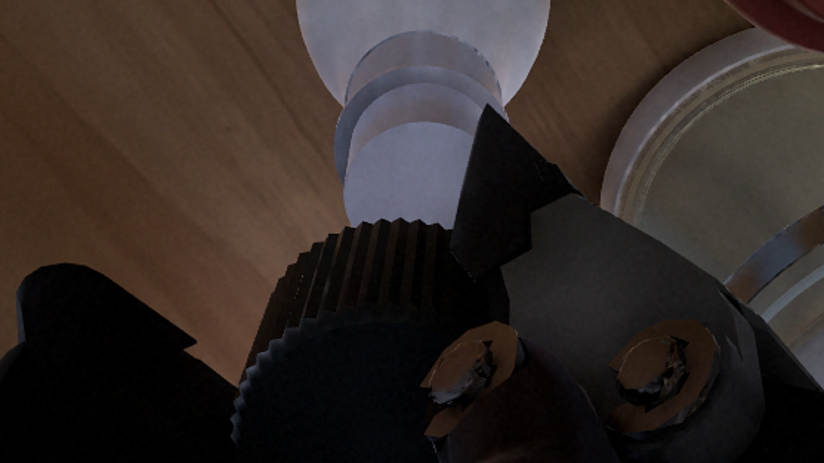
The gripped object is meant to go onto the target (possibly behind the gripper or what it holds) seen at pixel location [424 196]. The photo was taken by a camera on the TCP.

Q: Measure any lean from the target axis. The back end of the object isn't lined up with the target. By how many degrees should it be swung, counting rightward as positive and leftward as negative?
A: +3°
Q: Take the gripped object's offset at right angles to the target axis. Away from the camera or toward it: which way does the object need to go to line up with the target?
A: away
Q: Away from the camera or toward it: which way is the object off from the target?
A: toward
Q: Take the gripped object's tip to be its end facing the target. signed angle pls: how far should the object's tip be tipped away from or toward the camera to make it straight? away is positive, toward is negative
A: -2°
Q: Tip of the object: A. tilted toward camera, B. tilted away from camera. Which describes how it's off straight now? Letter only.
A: B
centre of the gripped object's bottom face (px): (401, 341)
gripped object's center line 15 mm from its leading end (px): (391, 421)
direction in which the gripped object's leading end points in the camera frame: [0.03, -0.40, 0.91]
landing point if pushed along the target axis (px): (407, 157)
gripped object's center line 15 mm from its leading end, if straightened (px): (398, 426)
